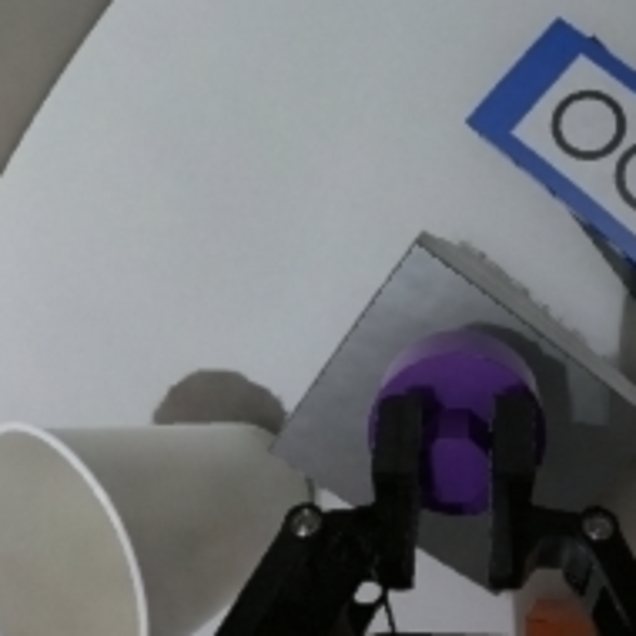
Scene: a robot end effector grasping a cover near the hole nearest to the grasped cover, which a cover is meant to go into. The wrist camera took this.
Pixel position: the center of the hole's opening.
[456, 456]

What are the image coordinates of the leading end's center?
[458, 407]

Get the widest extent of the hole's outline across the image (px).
143 px

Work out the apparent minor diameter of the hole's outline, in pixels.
127 px

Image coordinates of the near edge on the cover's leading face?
[464, 329]

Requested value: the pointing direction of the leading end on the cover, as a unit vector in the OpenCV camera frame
[0.01, -0.38, 0.93]

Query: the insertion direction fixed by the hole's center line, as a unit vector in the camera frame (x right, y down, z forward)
[0.02, -0.39, 0.92]

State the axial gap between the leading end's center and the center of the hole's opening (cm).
2.60 cm

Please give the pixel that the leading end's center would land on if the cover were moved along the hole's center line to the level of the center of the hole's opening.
[461, 370]

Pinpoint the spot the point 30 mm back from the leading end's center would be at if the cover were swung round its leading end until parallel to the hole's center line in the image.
[454, 466]

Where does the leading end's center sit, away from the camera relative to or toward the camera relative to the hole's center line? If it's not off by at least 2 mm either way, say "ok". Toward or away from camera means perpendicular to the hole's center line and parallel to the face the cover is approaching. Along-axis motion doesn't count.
toward

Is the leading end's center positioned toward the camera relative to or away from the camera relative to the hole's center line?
toward
